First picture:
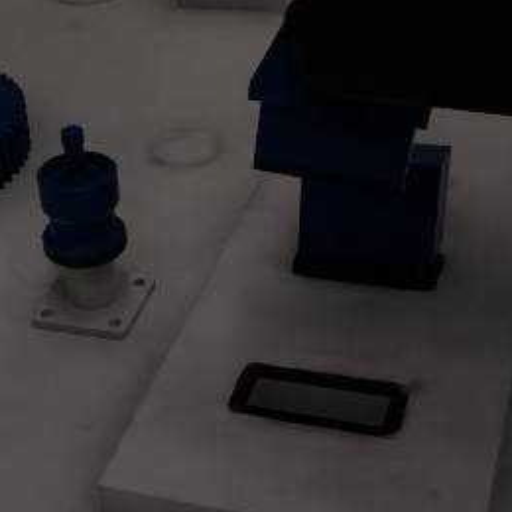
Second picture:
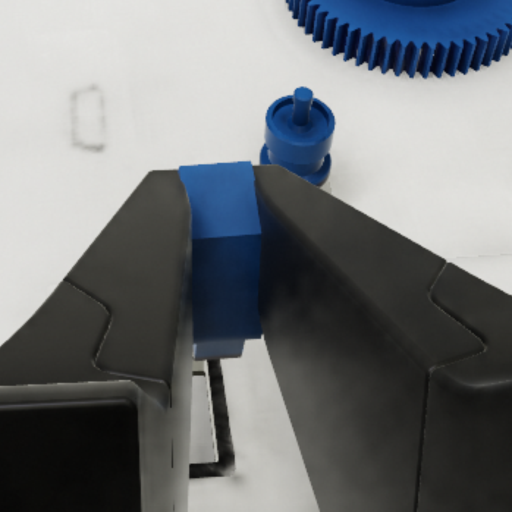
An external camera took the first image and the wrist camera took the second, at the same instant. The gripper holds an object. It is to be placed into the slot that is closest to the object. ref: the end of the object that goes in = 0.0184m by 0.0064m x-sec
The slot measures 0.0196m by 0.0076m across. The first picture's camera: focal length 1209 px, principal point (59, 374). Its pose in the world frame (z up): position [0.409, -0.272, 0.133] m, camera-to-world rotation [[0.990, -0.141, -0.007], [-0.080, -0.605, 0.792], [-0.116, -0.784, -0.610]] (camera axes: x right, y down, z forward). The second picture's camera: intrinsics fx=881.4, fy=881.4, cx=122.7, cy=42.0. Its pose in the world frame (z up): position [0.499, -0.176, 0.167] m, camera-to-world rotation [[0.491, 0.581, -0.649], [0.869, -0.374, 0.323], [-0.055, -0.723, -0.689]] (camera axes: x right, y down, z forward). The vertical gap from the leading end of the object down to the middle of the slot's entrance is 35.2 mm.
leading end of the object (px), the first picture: (330, 170)
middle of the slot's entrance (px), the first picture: (317, 399)
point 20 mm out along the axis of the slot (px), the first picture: (320, 282)
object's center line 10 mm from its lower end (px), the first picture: (342, 97)
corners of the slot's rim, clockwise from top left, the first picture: (257, 372), (392, 393), (382, 427), (243, 404)
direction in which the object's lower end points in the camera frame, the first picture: [-0.01, 0.78, 0.63]
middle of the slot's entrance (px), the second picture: (189, 403)
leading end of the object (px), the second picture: (208, 293)
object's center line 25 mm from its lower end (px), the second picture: (220, 205)
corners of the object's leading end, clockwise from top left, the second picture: (178, 236), (221, 232), (241, 357), (194, 361)
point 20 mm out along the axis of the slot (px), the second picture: (189, 345)
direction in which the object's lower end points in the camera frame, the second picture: [0.02, 0.64, 0.77]
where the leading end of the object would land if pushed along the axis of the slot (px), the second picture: (206, 404)
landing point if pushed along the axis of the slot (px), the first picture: (324, 388)
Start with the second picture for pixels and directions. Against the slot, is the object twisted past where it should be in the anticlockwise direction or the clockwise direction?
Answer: anticlockwise
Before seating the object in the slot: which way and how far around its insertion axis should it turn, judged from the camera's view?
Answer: clockwise 2°
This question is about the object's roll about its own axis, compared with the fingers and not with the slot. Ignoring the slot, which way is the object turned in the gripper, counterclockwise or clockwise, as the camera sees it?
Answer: It's turned counterclockwise in the gripper.
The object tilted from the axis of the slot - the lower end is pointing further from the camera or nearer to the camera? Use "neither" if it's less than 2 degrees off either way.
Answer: further
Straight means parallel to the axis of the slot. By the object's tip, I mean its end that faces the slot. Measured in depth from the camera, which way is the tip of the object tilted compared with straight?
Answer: Away from the camera
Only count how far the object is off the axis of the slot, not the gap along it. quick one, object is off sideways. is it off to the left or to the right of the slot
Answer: to the right
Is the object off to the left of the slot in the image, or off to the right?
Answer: It's off to the right.
